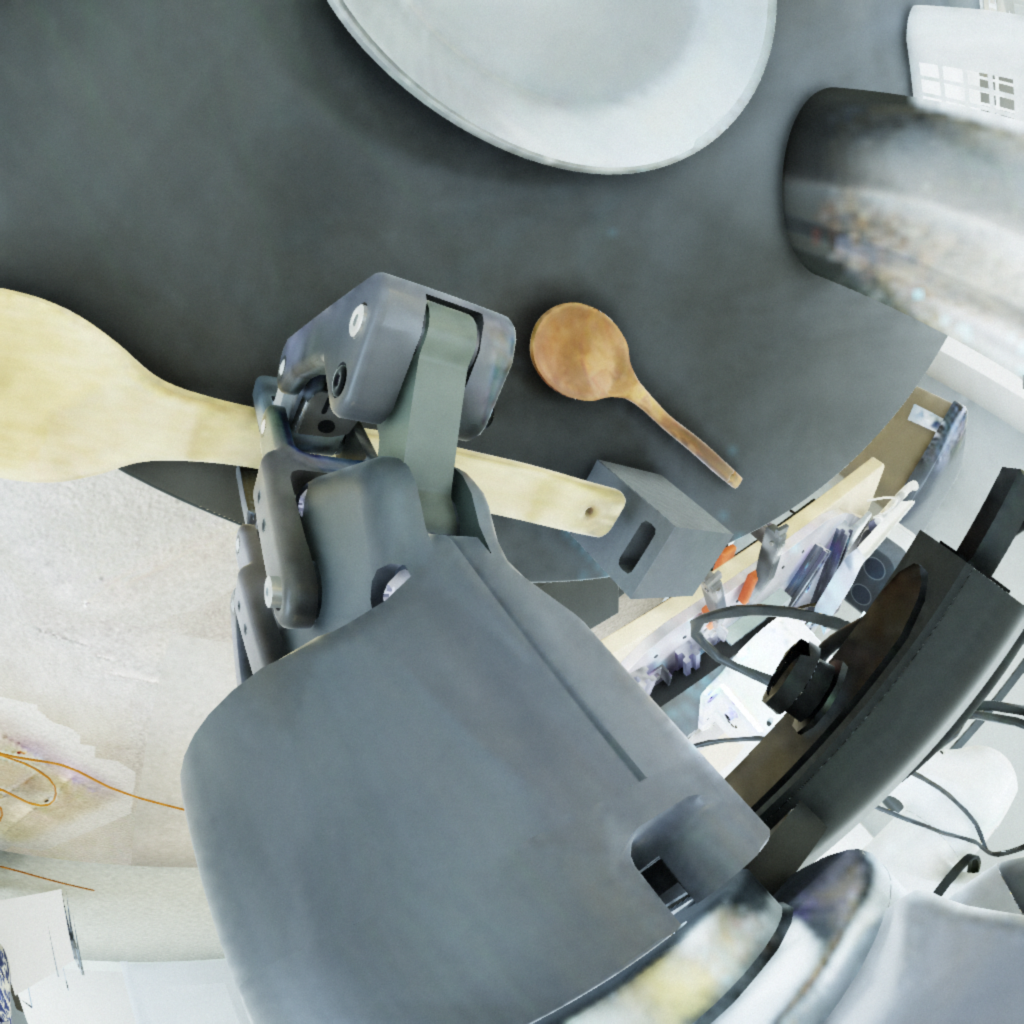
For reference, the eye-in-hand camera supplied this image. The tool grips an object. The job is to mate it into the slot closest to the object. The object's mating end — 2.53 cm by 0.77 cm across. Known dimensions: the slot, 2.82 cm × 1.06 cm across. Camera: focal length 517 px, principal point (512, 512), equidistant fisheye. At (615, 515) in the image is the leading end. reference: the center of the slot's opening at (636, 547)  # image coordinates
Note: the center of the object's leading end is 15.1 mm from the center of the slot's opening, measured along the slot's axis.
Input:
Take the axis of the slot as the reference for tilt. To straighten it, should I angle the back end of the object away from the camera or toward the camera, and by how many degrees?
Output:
Toward the camera, 4 degrees
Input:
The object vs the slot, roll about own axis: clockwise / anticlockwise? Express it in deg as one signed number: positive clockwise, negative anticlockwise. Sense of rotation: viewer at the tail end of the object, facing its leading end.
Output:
1
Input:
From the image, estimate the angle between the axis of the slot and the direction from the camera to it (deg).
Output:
38
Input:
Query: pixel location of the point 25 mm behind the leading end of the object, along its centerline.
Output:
(575, 506)
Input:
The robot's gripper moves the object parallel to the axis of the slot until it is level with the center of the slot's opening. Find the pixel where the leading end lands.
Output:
(635, 518)
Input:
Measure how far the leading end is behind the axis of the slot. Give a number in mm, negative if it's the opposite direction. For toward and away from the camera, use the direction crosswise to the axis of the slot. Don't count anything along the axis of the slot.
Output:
2.9
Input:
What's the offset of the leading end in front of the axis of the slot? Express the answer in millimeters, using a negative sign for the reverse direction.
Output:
-2.9
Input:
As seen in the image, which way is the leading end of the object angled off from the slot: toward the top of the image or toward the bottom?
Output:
bottom
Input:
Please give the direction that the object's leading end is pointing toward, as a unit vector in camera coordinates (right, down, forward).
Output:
[0.82, 0.15, 0.55]
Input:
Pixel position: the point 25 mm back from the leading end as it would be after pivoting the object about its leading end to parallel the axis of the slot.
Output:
(577, 510)
